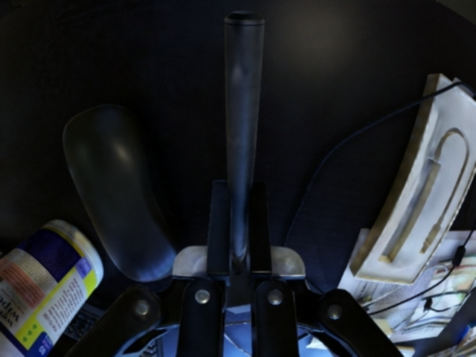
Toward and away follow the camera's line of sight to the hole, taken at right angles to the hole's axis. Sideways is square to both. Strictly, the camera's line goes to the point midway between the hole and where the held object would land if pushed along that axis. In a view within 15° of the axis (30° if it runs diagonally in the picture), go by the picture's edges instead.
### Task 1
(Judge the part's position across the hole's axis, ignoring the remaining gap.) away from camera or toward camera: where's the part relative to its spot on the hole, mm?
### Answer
away from camera, 1.1 mm

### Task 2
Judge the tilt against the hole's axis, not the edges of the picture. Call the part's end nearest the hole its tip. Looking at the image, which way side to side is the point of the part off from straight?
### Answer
Left

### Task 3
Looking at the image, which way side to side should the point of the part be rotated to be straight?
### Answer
Right

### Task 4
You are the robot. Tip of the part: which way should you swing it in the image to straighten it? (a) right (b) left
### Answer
a

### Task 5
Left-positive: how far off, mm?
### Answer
-3.2 mm

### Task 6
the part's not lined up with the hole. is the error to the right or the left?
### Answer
to the right

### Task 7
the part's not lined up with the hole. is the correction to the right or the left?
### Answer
to the left
